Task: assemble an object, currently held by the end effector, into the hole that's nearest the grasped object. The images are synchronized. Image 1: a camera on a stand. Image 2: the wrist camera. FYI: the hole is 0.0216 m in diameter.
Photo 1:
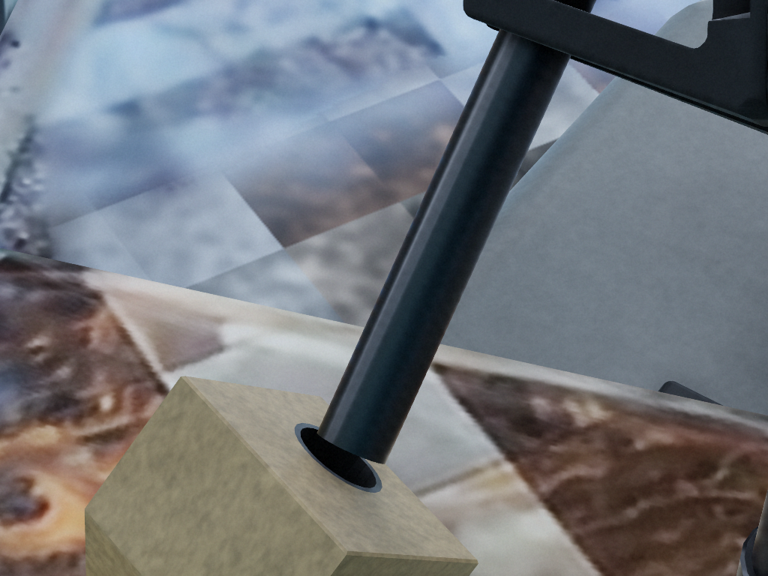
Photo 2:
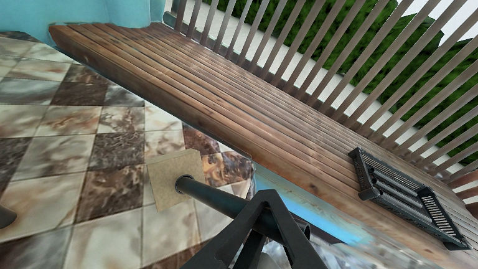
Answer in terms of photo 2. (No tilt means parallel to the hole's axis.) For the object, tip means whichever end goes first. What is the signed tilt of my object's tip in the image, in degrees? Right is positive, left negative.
-16°
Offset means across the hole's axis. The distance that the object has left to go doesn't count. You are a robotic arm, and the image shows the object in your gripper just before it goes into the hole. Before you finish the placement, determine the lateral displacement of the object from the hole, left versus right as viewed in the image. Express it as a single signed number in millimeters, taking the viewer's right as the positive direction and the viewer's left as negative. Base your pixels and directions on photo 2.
-3.5 mm
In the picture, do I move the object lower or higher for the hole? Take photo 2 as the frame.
Move it lower in the picture.
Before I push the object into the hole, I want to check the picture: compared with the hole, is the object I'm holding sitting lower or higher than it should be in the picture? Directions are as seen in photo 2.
higher
